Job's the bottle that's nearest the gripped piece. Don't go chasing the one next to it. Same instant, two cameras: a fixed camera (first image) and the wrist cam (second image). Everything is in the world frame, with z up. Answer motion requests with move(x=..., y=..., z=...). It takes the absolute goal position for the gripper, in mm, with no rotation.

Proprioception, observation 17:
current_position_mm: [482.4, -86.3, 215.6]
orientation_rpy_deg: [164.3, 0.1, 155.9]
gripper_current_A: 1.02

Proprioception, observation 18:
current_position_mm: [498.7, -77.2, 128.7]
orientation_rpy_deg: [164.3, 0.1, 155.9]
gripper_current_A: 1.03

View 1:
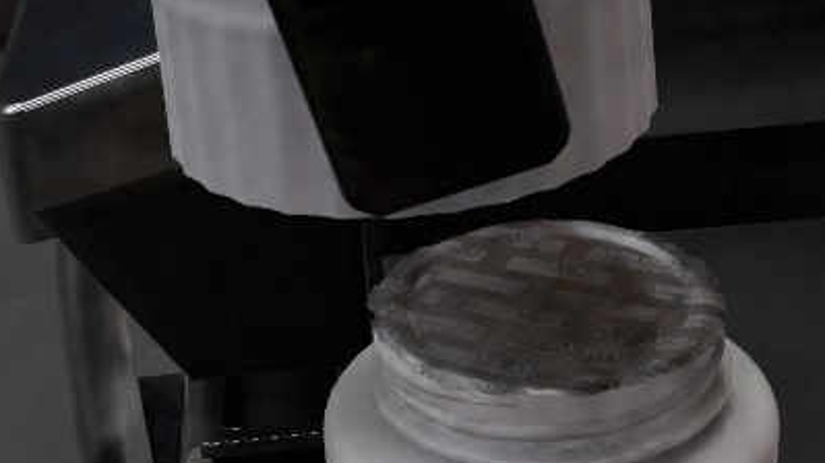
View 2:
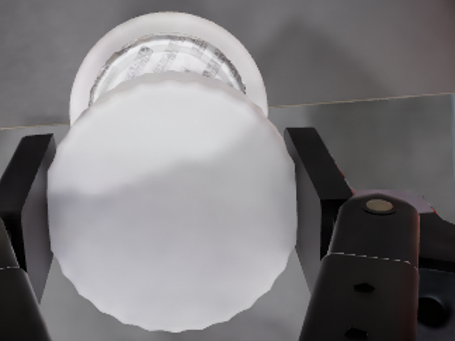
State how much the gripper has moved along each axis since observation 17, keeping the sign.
[16.3, 9.1, -86.9]
